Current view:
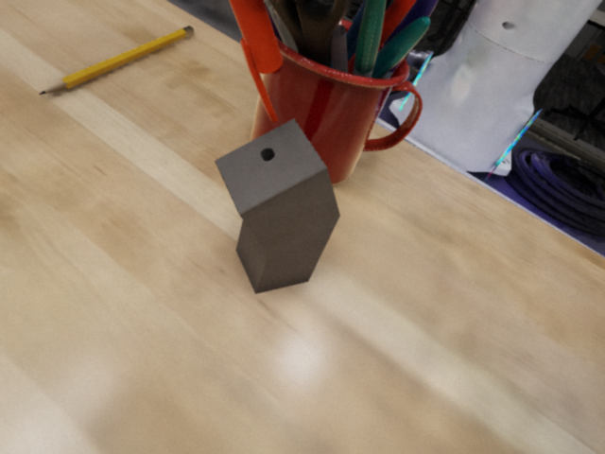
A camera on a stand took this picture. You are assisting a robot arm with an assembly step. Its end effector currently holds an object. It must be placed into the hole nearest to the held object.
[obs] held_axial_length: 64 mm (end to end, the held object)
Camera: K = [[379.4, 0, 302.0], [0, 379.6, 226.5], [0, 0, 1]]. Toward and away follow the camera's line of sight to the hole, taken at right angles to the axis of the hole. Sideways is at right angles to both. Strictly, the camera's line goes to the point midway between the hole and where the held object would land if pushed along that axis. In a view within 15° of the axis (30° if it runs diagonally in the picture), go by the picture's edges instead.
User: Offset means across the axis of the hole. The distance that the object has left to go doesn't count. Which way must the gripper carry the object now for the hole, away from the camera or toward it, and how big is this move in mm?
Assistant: Toward the camera, 7.7 mm.
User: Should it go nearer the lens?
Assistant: Yes
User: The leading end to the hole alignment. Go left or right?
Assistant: Left
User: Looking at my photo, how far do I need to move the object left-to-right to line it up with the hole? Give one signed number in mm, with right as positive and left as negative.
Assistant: -7.5 mm
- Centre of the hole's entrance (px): [267, 154]
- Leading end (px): [275, 121]
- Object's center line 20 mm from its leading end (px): [257, 78]
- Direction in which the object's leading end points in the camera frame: [0.22, 0.47, 0.86]
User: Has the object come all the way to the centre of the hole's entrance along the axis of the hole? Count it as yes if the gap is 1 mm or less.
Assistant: No
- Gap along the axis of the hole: 0.0066 m
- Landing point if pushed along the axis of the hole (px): [279, 132]
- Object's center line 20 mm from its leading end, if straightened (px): [258, 78]
